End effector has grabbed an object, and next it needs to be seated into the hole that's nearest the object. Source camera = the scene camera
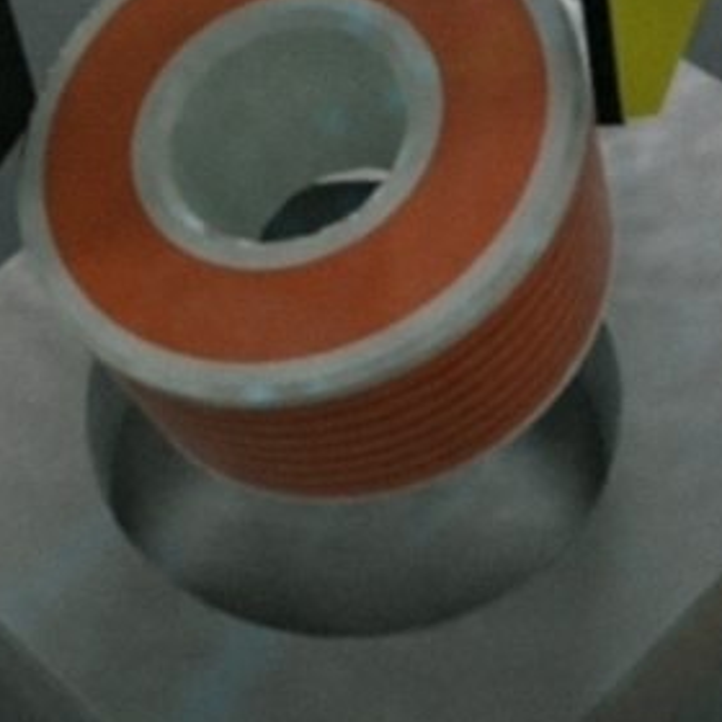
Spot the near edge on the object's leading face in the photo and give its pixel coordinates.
(378, 503)

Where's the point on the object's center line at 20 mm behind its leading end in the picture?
(293, 149)

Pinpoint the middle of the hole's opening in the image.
(346, 391)

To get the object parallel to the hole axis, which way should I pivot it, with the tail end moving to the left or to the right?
Right

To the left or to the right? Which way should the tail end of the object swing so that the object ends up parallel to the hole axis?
Right

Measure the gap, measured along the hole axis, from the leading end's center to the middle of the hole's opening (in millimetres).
8.9 mm

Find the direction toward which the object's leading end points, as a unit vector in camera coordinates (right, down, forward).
[0.35, 0.36, 0.87]

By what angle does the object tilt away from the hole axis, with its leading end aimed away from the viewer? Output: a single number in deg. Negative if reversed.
+7

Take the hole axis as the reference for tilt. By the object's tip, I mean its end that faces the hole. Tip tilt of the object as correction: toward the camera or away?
As correction, the tip should be tilted 7° toward the camera.

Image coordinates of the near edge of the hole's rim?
(364, 637)

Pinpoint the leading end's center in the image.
(354, 268)

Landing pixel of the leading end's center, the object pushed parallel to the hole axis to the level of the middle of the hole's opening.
(358, 325)

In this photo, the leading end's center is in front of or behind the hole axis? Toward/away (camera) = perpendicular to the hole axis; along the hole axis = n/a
Behind

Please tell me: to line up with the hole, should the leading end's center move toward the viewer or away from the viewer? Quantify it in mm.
Toward, 7.0 mm
